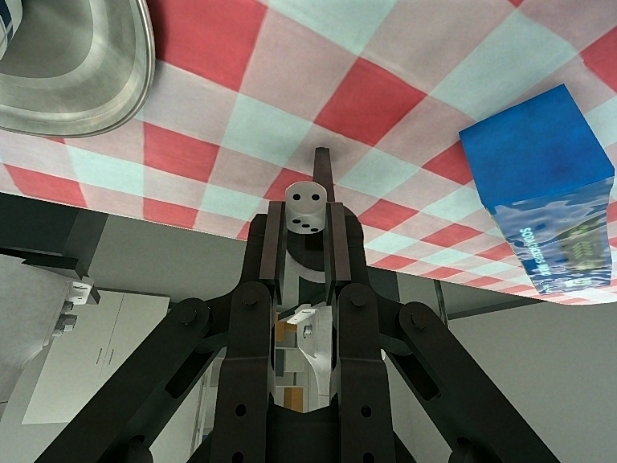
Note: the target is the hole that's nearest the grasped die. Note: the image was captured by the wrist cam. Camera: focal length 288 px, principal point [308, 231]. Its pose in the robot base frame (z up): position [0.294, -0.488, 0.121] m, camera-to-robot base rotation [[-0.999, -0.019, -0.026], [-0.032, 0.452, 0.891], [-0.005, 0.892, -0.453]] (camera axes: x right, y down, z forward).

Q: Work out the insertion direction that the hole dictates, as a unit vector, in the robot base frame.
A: [0.00, 1.00, 0.00]
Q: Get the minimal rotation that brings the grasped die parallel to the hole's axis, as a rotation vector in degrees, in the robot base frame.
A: [0, 0, 0]
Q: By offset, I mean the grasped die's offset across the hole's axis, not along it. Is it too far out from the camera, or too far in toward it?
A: Too far out from the camera, 1.7 mm.
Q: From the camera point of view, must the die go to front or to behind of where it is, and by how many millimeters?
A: To front, 1.7 mm
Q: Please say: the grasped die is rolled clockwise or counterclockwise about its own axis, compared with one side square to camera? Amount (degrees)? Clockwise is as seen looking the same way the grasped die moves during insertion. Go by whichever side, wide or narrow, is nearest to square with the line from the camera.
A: counterclockwise, 2 degrees
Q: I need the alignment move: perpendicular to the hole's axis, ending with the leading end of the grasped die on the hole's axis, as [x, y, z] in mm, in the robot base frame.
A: [-9.3, 0.0, 2.7]
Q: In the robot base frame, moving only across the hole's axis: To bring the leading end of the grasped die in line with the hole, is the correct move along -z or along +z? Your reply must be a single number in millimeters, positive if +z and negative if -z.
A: 2.7
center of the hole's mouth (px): [323, 233]
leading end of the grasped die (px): [305, 218]
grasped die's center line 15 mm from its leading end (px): [306, 200]
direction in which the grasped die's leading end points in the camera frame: [-0.03, 0.45, 0.89]
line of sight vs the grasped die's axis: 29 degrees
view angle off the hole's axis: 27 degrees
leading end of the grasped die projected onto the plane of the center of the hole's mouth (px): [304, 228]
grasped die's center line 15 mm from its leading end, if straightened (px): [306, 200]
